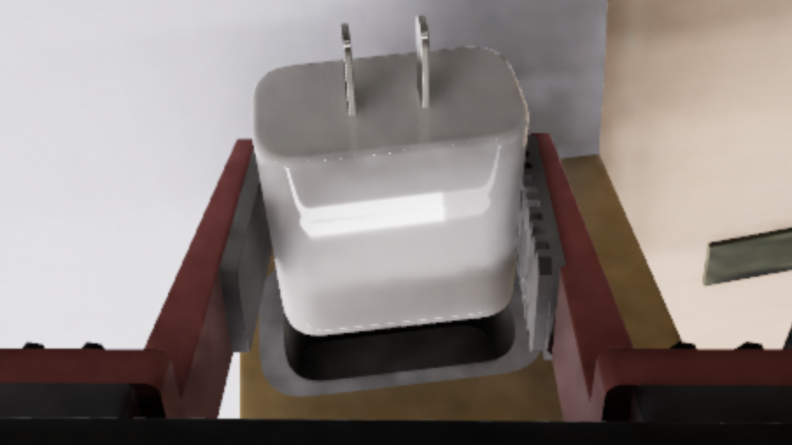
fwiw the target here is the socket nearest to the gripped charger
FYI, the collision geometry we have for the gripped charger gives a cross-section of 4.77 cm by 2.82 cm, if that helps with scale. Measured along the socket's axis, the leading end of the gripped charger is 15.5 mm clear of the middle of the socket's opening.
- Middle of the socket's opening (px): [395, 313]
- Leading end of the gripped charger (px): [394, 280]
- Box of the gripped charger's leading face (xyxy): [283, 223, 517, 343]
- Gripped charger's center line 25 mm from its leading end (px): [390, 195]
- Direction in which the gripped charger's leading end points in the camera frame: [0.07, 0.72, 0.69]
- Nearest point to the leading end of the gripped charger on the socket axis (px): [393, 268]
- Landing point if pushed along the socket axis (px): [397, 325]
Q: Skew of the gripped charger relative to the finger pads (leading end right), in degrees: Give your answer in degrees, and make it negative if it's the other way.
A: 0
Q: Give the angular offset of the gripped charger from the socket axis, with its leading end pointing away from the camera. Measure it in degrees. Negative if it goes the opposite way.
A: 0
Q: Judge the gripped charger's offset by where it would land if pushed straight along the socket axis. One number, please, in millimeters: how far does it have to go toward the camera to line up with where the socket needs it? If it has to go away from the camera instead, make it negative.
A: -3.5 mm
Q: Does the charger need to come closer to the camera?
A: No.
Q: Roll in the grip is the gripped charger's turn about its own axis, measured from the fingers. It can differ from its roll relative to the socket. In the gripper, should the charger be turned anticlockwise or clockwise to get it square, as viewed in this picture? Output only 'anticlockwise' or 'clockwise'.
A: clockwise
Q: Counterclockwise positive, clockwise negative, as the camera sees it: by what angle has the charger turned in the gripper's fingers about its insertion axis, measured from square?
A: 8°
